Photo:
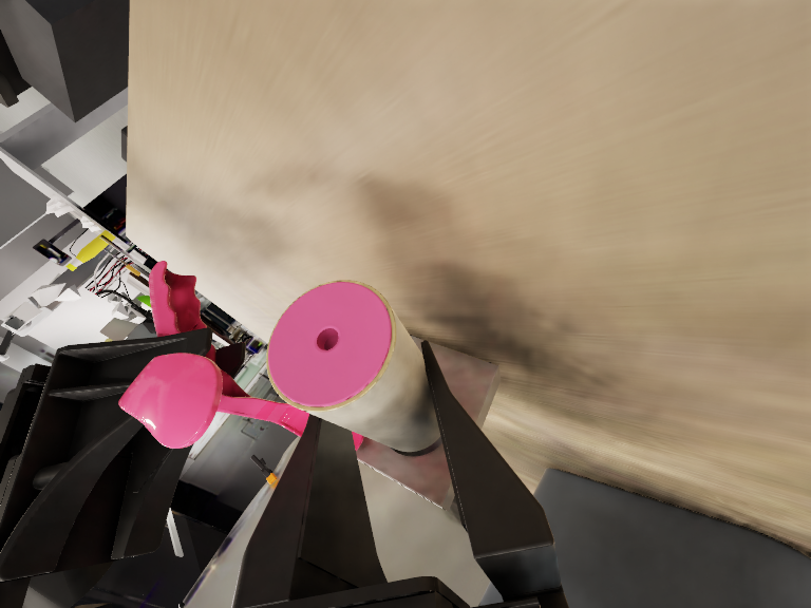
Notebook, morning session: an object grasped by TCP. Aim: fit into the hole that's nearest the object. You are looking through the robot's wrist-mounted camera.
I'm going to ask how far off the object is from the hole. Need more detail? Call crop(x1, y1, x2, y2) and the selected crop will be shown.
crop(260, 250, 560, 550)
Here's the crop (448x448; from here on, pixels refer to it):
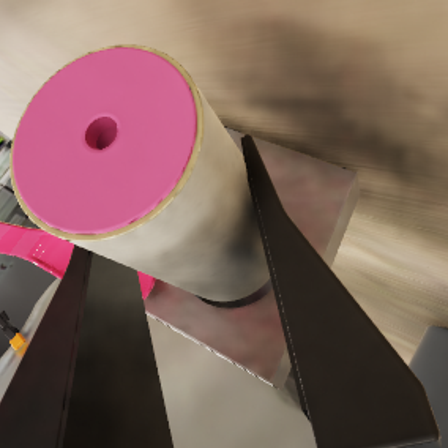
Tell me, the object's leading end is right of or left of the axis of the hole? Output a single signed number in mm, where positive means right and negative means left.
+3
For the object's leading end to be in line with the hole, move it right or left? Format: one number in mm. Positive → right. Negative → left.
-3
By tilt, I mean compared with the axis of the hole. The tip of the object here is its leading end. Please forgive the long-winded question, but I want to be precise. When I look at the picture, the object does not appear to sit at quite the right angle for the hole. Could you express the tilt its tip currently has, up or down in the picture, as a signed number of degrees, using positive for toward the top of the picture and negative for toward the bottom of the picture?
+6°
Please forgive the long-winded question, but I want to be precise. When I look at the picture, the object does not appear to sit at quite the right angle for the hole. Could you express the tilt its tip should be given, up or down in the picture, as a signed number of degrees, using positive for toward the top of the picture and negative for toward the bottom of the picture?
-6°
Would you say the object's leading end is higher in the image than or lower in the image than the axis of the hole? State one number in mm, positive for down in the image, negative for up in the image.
+4
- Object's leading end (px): (225, 237)
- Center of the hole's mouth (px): (231, 248)
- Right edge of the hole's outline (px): (287, 243)
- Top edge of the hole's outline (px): (230, 194)
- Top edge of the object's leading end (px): (223, 179)
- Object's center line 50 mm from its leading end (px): (180, 199)
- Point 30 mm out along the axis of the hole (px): (212, 222)
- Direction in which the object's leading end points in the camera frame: [0.27, 0.46, 0.85]
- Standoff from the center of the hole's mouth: 24 mm
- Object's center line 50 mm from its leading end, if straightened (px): (183, 180)
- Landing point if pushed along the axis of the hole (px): (240, 257)
